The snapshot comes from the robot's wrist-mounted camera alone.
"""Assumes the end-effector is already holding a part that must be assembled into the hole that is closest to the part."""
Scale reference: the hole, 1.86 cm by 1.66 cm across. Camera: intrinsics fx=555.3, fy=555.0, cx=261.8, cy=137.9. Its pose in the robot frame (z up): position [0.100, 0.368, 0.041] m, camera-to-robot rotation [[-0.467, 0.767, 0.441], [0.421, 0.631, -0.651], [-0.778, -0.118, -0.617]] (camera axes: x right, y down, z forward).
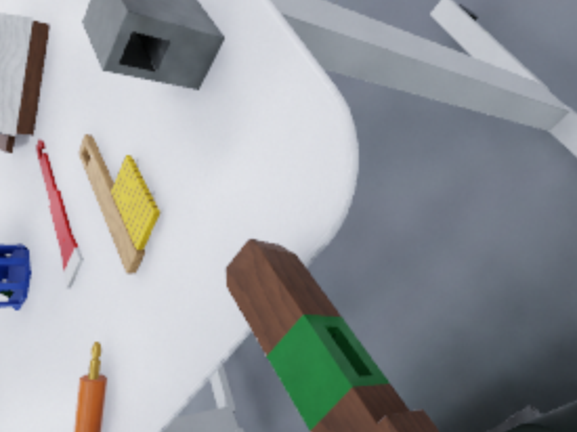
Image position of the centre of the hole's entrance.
(145, 52)
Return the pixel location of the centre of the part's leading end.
(252, 255)
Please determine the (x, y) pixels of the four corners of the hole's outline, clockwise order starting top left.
(132, 31), (171, 41), (156, 72), (118, 63)
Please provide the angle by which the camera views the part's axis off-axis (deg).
57.7°
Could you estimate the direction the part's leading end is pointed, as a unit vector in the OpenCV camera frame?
[-0.48, -0.58, 0.66]
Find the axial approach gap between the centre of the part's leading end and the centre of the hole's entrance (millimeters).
116.3 mm
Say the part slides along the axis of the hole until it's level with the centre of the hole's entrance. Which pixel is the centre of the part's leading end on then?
(144, 52)
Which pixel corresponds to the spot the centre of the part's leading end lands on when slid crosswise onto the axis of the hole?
(253, 255)
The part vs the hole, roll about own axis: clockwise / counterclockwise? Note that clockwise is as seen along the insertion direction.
clockwise
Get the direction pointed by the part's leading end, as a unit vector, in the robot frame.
[0.07, -1.00, 0.03]
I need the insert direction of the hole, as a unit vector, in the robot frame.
[0.00, -1.00, 0.00]
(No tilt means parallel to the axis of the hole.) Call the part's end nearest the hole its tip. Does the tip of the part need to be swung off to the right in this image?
Yes.
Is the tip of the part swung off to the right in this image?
No.
